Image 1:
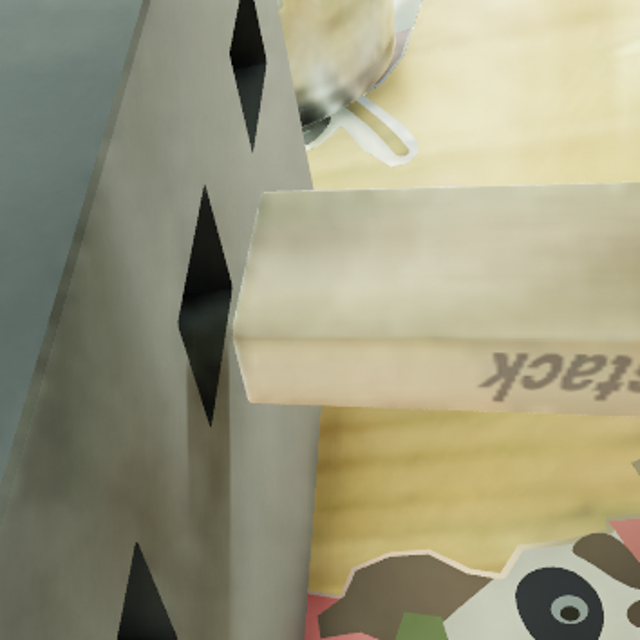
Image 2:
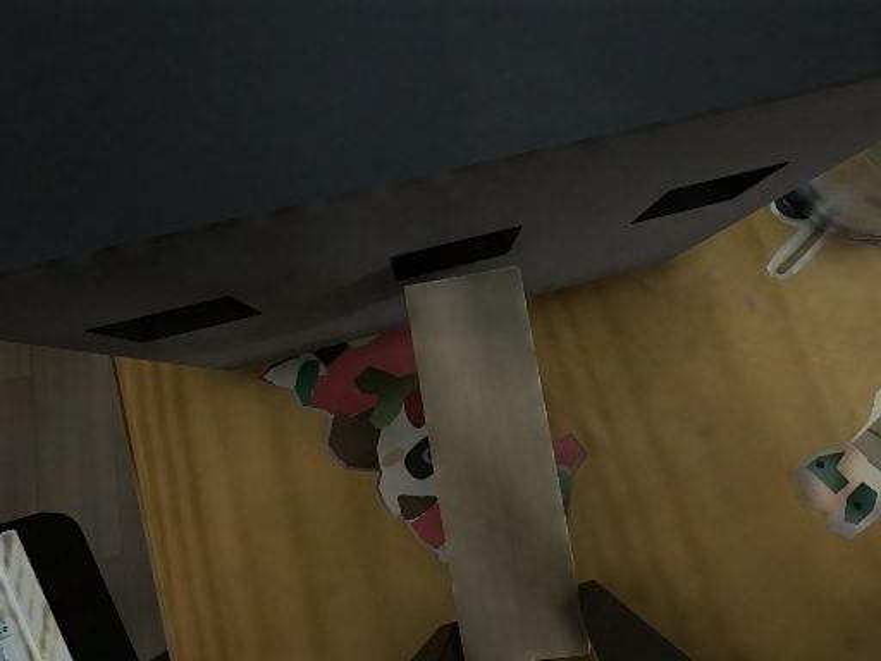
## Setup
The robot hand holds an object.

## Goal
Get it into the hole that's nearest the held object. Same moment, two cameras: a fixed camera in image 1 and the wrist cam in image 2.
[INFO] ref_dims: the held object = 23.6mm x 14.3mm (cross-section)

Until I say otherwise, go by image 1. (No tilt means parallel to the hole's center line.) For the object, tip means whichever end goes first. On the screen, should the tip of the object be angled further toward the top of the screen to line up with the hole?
No
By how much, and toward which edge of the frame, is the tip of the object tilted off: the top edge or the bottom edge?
6° toward the top edge
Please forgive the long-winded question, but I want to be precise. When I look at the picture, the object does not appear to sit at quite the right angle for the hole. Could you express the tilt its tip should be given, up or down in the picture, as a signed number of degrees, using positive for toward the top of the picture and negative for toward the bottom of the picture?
-6°
